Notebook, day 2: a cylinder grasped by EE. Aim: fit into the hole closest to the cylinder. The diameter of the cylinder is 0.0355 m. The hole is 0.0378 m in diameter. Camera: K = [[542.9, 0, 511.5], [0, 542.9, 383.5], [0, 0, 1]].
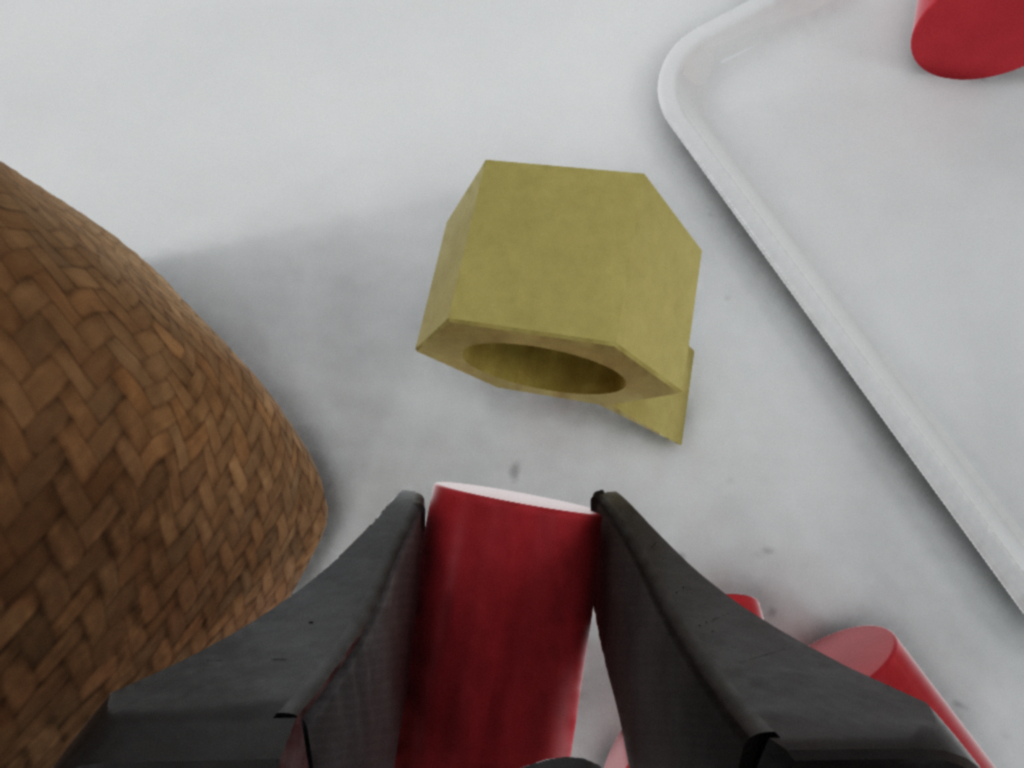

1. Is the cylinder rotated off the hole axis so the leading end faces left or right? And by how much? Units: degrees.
left, 1.2°
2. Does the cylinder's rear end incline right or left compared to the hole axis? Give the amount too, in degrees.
right, 1.2°
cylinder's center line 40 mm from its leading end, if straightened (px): (479, 708)
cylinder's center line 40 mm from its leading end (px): (484, 703)
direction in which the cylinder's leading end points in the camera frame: [0.18, -0.97, 0.14]
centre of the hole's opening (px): (542, 371)
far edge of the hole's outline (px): (539, 388)
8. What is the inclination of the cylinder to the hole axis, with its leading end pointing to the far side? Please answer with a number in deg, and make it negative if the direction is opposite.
-4.0
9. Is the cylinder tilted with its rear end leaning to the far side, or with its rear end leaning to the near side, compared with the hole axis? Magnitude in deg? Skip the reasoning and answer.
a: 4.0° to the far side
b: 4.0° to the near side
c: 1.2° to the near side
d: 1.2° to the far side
a
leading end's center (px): (520, 497)
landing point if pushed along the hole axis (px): (545, 364)
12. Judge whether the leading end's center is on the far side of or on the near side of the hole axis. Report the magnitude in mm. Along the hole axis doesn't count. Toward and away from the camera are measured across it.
near side, 7.0 mm
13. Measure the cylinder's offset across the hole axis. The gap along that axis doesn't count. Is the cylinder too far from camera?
No
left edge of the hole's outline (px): (461, 355)
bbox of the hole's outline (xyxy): [461, 343, 626, 394]
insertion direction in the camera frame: [0.20, -0.96, 0.21]
